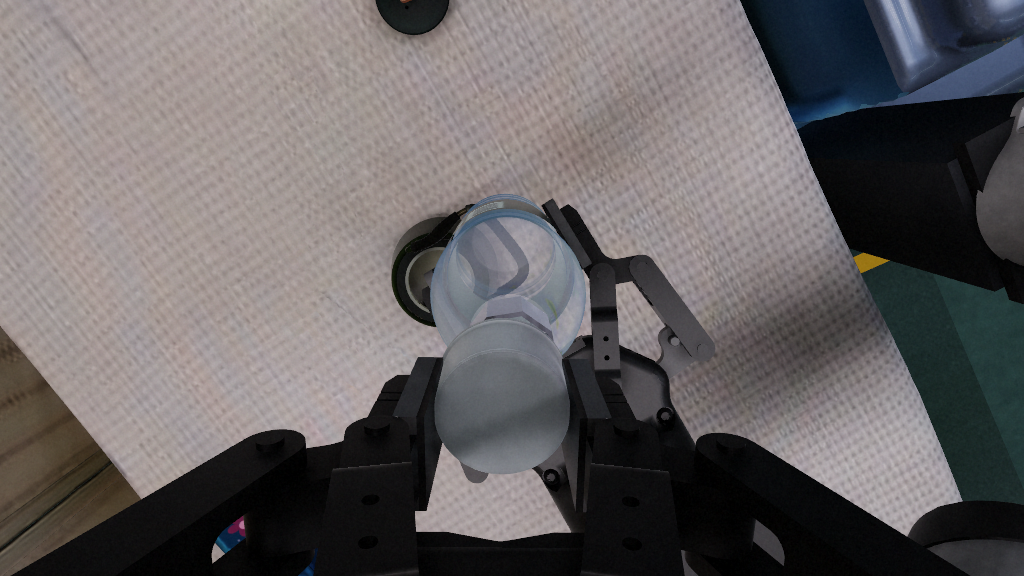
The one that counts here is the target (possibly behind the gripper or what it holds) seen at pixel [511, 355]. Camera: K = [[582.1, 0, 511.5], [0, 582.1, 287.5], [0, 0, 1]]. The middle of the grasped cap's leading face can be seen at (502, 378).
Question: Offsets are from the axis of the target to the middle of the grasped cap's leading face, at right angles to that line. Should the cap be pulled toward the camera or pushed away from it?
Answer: pulled

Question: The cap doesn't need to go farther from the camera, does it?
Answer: No, it doesn't.
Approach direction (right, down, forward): [-0.02, -0.24, 0.97]
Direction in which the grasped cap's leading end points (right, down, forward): [-0.01, -0.25, 0.97]
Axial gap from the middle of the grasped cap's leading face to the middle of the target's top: 13 mm
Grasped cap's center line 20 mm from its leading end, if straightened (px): (502, 411)
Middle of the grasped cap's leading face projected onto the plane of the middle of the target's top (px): (502, 360)
